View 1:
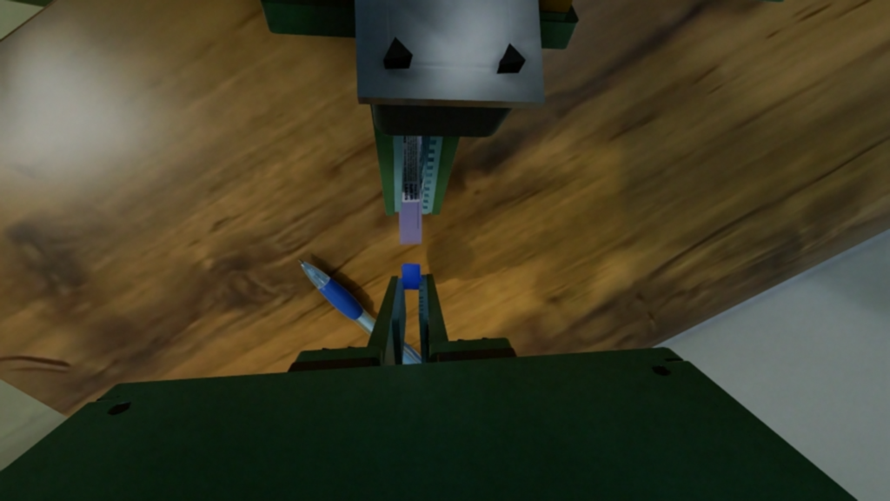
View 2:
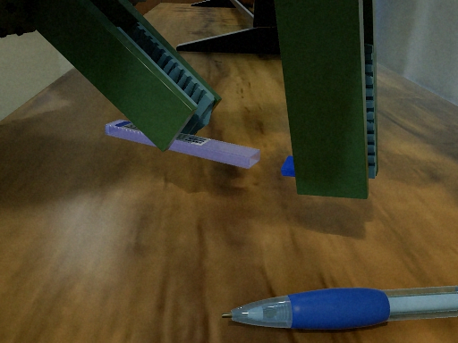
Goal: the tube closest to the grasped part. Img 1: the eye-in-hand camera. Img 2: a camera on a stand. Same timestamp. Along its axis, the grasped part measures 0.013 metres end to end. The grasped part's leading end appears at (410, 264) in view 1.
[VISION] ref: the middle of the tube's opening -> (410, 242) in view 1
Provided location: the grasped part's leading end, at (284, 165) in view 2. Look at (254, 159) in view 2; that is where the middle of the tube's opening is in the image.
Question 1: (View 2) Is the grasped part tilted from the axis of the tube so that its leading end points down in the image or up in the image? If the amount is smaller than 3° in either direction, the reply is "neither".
Down
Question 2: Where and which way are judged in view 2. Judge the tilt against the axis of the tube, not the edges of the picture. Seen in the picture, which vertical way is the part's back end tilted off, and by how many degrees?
Up, 9°
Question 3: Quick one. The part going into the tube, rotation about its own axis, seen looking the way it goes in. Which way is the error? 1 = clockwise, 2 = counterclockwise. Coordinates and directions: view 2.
2
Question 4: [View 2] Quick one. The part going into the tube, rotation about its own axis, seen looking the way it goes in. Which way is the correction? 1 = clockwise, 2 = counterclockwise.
1
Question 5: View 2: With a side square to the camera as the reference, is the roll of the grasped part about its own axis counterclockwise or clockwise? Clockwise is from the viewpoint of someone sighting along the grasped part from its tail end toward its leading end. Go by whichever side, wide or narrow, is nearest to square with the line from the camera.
Counterclockwise
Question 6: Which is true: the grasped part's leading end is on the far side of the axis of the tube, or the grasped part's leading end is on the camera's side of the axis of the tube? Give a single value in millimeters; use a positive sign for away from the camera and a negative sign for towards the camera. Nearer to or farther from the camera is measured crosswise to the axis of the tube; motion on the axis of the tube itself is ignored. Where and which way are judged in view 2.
+0.1
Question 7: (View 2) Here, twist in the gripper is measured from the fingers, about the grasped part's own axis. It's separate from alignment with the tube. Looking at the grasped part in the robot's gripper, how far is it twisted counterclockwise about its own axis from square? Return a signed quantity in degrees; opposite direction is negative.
+10
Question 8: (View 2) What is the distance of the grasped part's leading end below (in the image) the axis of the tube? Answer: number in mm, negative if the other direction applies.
-0.2
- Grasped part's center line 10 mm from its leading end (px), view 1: (411, 283)
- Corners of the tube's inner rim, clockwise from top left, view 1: (400, 241), (419, 240), (420, 243), (401, 244)
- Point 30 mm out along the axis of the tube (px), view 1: (410, 293)
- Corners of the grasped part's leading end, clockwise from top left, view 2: (288, 154), (289, 162), (281, 176), (280, 168)
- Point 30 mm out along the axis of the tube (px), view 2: (330, 176)
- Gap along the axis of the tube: 12.5 mm
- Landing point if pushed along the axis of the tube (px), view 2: (254, 158)
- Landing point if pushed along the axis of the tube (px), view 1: (410, 242)
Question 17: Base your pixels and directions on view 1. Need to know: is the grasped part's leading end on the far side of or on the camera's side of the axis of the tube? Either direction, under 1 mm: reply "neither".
neither
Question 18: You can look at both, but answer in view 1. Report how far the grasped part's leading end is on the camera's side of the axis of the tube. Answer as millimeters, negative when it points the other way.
+0.1
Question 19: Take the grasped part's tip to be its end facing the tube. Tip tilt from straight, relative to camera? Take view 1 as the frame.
9° away from the camera.
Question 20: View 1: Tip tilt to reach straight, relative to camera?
9° toward the camera.
